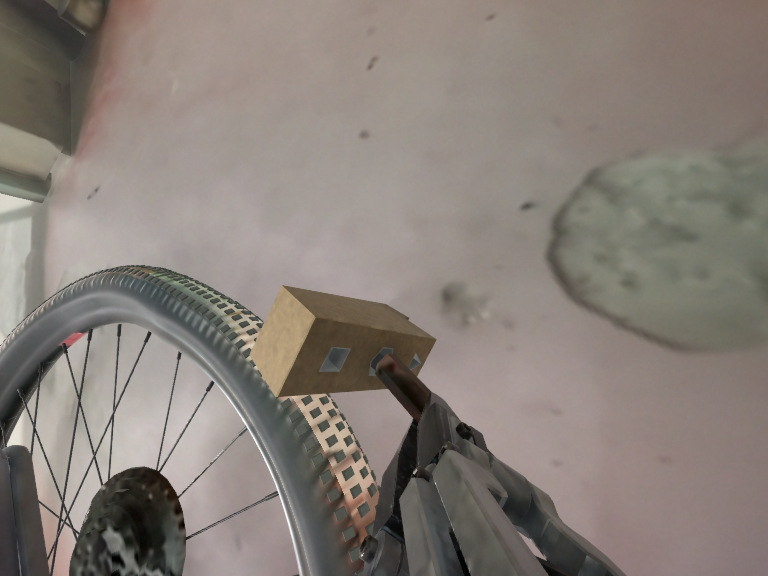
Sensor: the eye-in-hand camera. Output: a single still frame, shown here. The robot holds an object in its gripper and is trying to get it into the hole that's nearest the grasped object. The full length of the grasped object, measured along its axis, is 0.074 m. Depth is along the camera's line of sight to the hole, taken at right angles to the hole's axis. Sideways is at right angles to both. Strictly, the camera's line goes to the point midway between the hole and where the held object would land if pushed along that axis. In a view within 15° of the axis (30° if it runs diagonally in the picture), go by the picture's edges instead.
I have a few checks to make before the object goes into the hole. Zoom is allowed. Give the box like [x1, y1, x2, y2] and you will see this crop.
[350, 330, 450, 430]
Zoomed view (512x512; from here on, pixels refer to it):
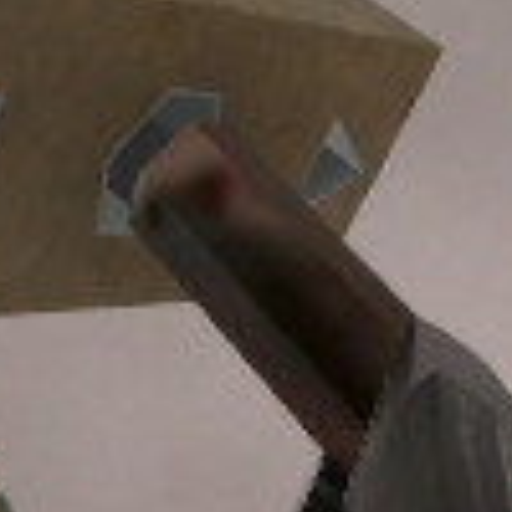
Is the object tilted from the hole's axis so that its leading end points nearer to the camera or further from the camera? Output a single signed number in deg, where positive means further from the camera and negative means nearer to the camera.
-3.7
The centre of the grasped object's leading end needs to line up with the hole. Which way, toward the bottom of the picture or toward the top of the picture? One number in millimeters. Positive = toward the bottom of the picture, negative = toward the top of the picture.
0.5
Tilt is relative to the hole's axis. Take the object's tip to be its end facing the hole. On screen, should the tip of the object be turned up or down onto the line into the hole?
down
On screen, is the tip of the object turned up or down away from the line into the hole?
up
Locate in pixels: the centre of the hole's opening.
x=160, y=163
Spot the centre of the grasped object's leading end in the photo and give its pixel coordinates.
x=178, y=173
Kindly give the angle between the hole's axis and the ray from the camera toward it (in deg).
57.9°
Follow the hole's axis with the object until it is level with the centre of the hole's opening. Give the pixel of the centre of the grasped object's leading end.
x=162, y=159
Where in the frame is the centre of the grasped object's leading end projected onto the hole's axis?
x=176, y=176
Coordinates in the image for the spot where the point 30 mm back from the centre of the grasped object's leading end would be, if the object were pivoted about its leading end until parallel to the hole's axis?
x=386, y=354
